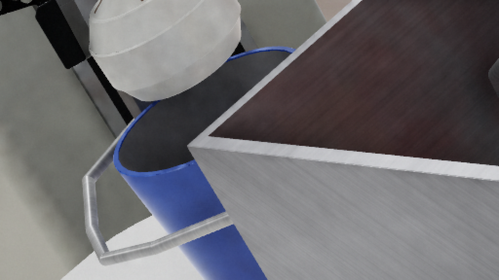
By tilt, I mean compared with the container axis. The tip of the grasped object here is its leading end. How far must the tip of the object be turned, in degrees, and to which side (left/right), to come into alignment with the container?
2 degrees, left

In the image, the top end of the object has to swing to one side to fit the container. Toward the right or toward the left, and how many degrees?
Toward the right, 2°

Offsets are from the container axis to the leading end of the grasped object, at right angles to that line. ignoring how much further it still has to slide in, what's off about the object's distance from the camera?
it's too far

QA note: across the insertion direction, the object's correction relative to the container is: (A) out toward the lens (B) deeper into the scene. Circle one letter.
A

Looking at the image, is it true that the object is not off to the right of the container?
No

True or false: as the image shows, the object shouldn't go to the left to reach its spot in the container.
False

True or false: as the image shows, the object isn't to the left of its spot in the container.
True
